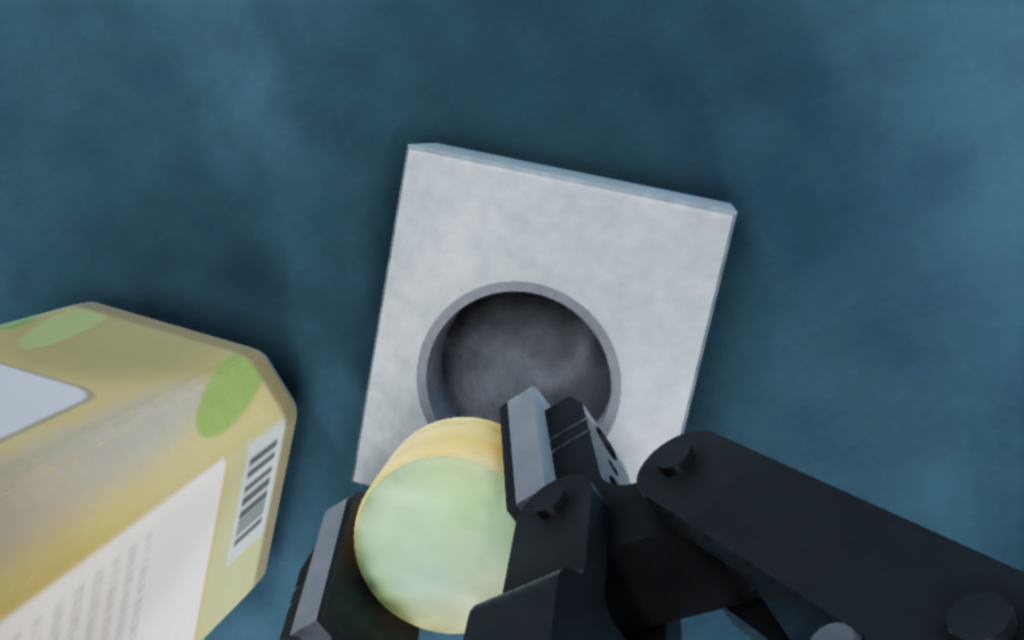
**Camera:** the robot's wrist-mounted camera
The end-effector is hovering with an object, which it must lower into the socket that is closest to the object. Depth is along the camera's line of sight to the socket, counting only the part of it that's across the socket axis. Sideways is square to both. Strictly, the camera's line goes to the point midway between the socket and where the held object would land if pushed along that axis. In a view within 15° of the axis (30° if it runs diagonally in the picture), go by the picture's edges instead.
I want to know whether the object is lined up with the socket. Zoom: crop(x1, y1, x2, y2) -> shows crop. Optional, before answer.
crop(80, 70, 650, 640)
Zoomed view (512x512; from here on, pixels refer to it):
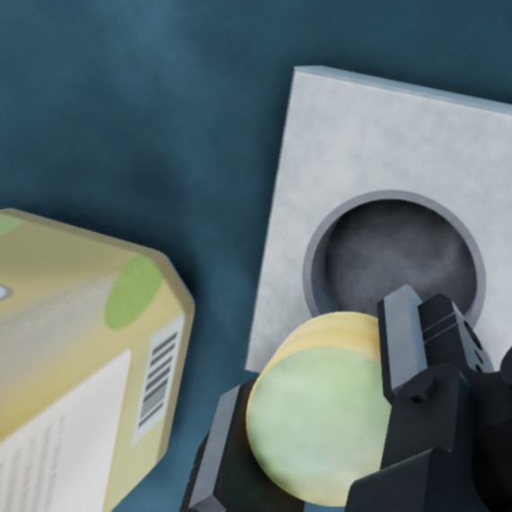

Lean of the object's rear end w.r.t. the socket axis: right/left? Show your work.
Leading end at [348, 387]
20 mm back along its center line: [331, 427]
If it were straight, that would be at [325, 428]
The difference has a component of 5.1 px right
At about 5.54 px/mm, that's 5.1 / 5.54 = 0.9 mm
Its rear end leans asin(0.9 / 20) = 3° that way, so its leading end points left
Final answer: Right

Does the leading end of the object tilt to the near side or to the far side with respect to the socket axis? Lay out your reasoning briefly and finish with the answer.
If it were straight, the object would be seen about 25° from end-on
It's seen about 22° from end-on
Its rear end leans 25 - 22 = 3° to the near side, so its leading end points to the far side
Final answer: Far side

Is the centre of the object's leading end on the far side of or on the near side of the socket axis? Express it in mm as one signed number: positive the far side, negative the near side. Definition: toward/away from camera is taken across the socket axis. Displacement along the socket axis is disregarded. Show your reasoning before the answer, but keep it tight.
Leading end at [348, 387], socket at [392, 281]
Gap along the axis ≈ 10.1 mm
Pushed straight in, it lands at [358, 369]
Its miss has a component of 93.2 px to the far side
Scale that way ≈ 4.46 px/mm
Offset = 93.2 / 4.46 = 20.9 mm
Final answer: 20.9
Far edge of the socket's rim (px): [352, 349]
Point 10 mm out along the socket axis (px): [384, 294]
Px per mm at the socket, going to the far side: 4.6
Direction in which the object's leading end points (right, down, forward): [0.10, -0.18, 0.98]
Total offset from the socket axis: 21.2 mm
